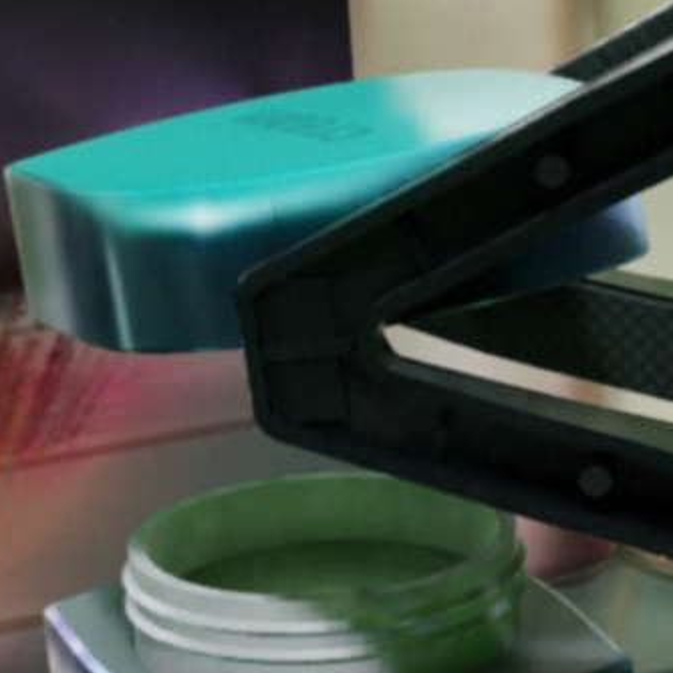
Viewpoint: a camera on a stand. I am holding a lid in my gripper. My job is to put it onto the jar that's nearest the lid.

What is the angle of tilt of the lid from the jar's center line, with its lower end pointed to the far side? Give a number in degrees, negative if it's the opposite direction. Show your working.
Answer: Lower end at [330, 288]
10 mm back along its center line: [310, 178]
If it were straight, that would be at [323, 179]
The difference has a component of 3.3 px to the far side
At about 2.95 px/mm, that's 3.3 / 2.95 = 1.1 mm
Its top leans asin(1.1 / 10) = 6° that way, so its lower end points to the near side
Answer: -6
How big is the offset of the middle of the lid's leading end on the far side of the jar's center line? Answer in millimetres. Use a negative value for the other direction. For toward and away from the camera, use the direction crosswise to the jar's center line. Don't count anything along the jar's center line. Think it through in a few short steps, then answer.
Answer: Lower end at [330, 288], jar at [321, 534]
Gap along the axis ≈ 24.6 mm
Pushed straight on, it lands at [348, 548]
Its miss has a component of 15.7 px to the near side
Scale that way ≈ 3.62 px/mm
Offset = 15.7 / 3.62 = 4.3 mm
Answer: -4.3
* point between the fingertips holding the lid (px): [328, 284]
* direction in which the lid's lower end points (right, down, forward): [0.19, 0.96, 0.20]
